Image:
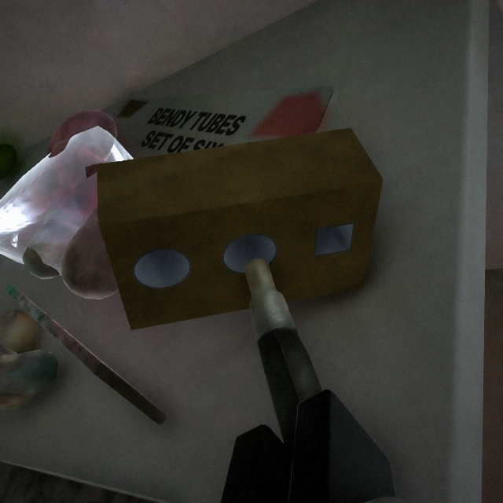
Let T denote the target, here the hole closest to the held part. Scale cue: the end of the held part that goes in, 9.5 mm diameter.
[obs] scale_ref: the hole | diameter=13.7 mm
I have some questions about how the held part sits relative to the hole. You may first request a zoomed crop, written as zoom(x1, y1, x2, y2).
zoom(180, 200, 360, 380)
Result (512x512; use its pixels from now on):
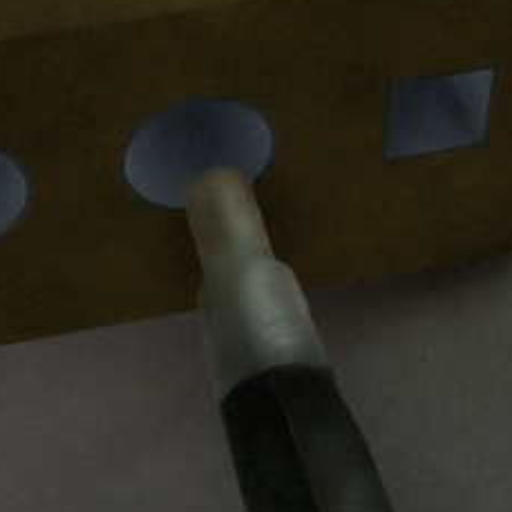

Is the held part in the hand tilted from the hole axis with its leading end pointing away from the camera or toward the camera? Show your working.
Leading end at (215, 187)
20 mm back along its center line: (274, 373)
If it were straight, that would be at (268, 365)
The difference has a component of 10.1 px away from the camera
At about 7.21 px/mm, that's 10.1 / 7.21 = 1.4 mm
Its back end leans asin(1.4 / 20) = 4° that way, so its leading end points toward the camera
Answer: Toward
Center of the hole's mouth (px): (199, 155)
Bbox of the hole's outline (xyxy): [124, 100, 271, 207]
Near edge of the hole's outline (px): (183, 104)
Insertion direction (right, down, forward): [-0.21, -0.69, 0.69]
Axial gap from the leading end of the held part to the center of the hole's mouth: 4.4 mm
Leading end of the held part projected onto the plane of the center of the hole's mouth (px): (205, 153)
